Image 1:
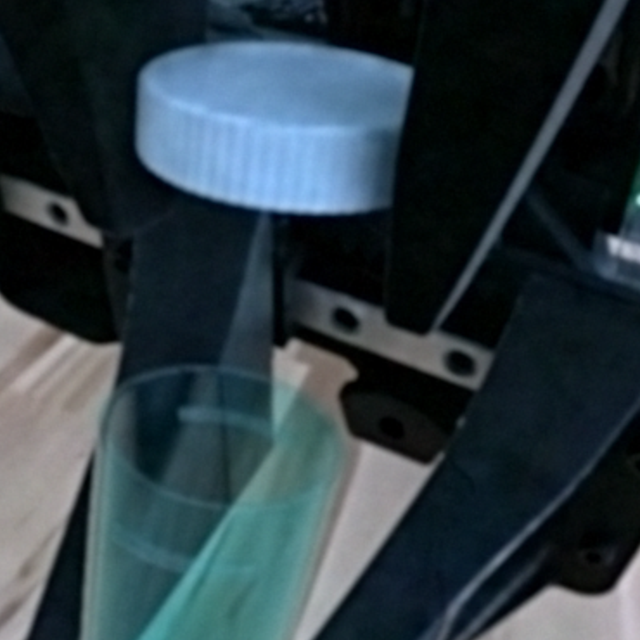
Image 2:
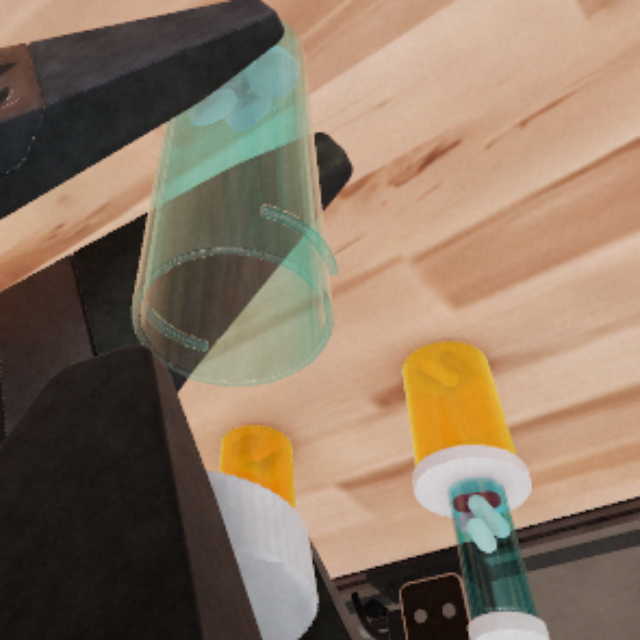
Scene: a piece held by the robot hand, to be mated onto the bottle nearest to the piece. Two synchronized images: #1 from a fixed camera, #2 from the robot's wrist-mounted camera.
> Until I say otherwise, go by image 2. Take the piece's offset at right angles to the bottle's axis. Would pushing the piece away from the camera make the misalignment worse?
Yes

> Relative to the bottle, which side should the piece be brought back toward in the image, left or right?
Right

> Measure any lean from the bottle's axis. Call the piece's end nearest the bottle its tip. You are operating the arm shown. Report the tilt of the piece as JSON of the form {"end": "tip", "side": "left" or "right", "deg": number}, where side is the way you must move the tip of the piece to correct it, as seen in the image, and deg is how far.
{"end": "tip", "side": "right", "deg": 7}
